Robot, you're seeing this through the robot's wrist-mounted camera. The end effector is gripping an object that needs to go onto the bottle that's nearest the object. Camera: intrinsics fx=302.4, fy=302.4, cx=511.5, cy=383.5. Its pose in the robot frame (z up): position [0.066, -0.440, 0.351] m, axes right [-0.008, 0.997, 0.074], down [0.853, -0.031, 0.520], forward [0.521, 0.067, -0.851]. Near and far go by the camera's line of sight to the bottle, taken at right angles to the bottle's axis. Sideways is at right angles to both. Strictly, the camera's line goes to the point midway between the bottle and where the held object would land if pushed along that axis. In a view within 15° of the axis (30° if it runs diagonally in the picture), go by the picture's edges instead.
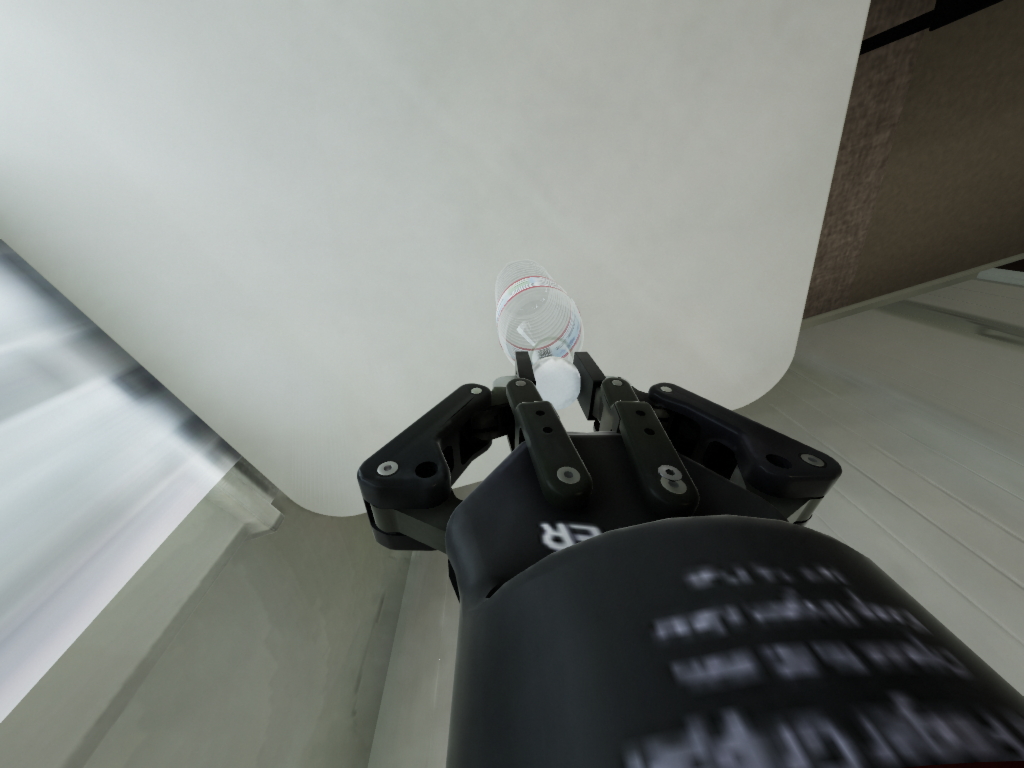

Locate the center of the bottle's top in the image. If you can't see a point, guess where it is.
[554, 365]
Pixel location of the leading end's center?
[551, 382]
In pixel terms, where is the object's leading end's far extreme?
[562, 405]
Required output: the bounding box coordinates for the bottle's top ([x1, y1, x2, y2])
[535, 348, 572, 381]
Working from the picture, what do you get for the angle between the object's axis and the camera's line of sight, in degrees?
12
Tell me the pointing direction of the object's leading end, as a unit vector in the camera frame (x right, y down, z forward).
[-0.06, -0.08, 0.99]
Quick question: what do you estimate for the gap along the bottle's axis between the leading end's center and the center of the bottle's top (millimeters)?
17
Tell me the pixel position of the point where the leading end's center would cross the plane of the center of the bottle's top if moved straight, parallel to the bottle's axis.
[546, 367]
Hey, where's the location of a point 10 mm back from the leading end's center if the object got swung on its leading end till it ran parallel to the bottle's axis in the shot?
[555, 392]
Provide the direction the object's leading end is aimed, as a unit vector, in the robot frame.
[0.45, 0.01, -0.89]
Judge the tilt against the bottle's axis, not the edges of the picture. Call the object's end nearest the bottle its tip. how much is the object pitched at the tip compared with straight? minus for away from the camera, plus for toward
-25°
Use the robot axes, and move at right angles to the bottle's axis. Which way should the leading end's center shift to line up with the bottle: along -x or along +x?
-x
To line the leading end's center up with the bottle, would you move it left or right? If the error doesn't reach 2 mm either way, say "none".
right
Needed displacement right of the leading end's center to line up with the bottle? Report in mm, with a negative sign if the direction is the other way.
5
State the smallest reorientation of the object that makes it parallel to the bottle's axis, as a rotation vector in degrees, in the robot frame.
[0, 27, 0]
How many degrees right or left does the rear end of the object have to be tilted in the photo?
9° left.
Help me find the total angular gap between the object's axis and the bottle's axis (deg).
27
